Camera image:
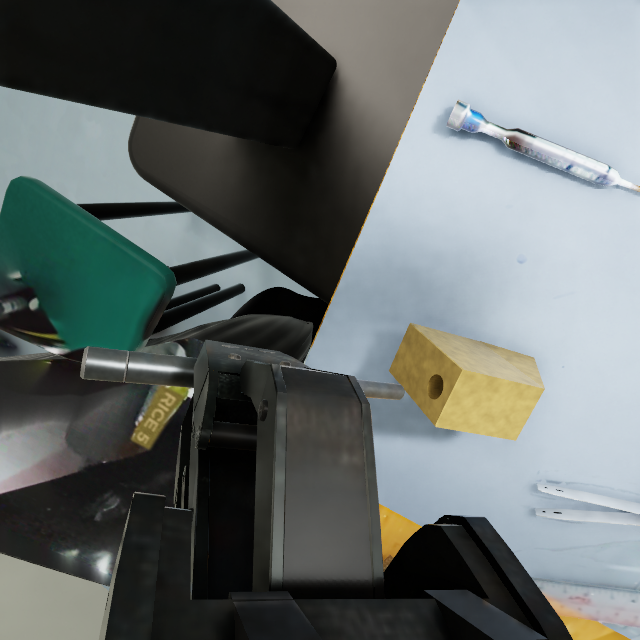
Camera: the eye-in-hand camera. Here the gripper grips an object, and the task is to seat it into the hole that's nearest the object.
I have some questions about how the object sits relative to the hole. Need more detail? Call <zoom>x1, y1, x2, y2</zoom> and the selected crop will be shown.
<zoom>340, 340, 460, 460</zoom>
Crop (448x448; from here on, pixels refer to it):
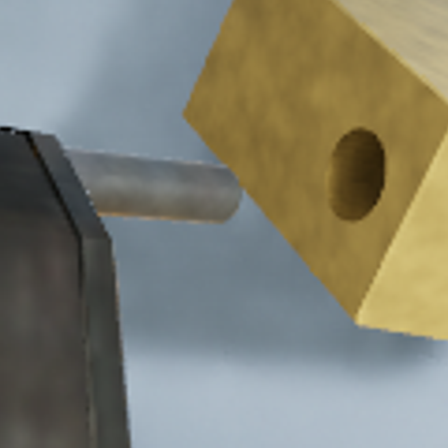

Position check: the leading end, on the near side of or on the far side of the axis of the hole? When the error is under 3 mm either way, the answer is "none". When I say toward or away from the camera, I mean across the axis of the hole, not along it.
none

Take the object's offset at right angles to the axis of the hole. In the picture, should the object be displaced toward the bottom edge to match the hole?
No

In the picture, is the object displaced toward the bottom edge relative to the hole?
Yes

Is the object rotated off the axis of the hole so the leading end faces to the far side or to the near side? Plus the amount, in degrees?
far side, 2.0°

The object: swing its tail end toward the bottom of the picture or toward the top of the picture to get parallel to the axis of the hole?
up

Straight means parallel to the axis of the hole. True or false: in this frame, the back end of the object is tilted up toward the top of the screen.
False
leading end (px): (227, 194)
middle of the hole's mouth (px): (355, 174)
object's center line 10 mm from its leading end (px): (151, 187)
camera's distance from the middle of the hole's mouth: 20.8 cm
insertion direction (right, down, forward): [0.90, 0.23, 0.37]
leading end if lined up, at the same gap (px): (231, 148)
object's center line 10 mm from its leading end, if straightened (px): (151, 179)
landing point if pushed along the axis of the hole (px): (352, 219)
